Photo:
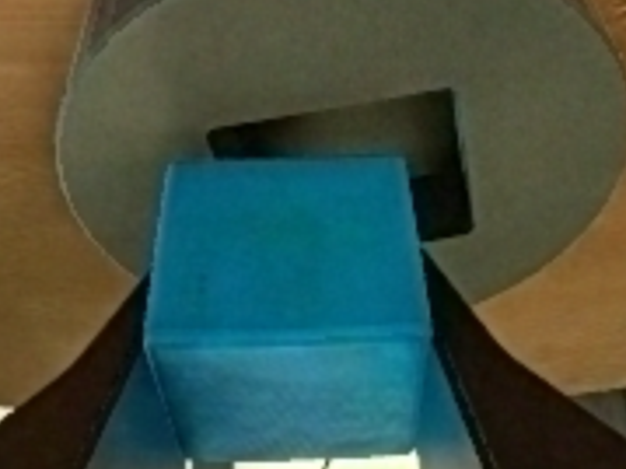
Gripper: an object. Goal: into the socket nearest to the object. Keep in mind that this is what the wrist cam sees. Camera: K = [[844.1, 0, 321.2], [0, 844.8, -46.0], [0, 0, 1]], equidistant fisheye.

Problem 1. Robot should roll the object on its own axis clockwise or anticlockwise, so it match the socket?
anticlockwise

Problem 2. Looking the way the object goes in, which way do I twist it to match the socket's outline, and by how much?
Counterclockwise, 10°

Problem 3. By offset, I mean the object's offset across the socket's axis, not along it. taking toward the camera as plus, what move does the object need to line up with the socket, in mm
-2.3 mm

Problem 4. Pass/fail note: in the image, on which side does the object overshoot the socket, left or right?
Left

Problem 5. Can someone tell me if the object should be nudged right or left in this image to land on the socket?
It should be nudged right.

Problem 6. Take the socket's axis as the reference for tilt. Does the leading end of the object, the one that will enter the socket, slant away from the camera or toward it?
away
